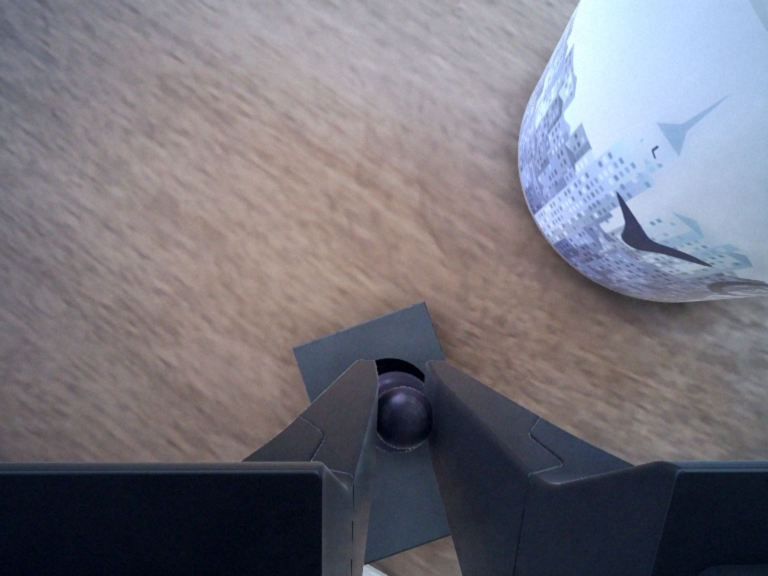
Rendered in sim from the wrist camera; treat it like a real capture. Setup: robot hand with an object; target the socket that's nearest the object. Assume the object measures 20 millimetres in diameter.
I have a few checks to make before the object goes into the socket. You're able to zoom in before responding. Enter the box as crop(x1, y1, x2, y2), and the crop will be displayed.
crop(290, 300, 500, 510)
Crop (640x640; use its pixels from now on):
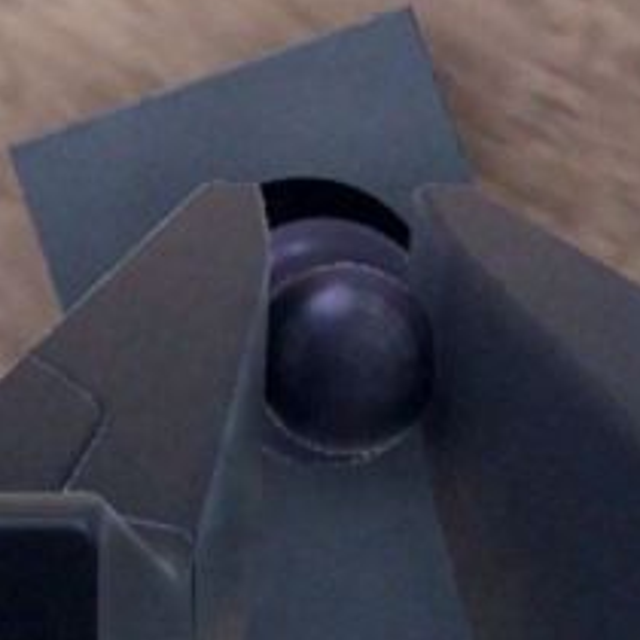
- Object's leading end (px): [323, 341]
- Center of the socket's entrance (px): [303, 316]
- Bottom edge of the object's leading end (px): [324, 467]
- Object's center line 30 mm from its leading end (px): [350, 362]
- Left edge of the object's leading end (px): [202, 340]
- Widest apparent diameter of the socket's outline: 281 px
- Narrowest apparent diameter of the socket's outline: 274 px
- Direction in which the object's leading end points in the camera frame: [-0.03, 0.20, 0.98]
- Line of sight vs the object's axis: 4 degrees
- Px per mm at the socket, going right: 11.9
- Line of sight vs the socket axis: 9 degrees
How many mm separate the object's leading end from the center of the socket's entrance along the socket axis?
Hard to tell when looking along the axis: roughly 0 to 10 mm. A side view would settle it.
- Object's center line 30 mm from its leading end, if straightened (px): [315, 419]
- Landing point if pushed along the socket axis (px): [323, 338]
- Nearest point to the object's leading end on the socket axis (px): [303, 318]
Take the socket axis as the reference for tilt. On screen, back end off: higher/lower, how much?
Higher, 7°
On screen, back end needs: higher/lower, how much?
Lower, 7°
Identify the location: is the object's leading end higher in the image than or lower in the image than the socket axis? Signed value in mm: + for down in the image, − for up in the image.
2
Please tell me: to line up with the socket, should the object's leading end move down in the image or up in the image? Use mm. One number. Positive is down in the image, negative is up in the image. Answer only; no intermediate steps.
-2
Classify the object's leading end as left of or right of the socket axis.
Right
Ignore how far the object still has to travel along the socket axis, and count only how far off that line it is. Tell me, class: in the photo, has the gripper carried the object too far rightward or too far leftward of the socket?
It has carried it too far rightward.
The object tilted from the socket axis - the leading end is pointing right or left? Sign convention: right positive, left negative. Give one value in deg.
-4
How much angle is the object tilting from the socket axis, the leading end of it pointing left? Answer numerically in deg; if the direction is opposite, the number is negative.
4
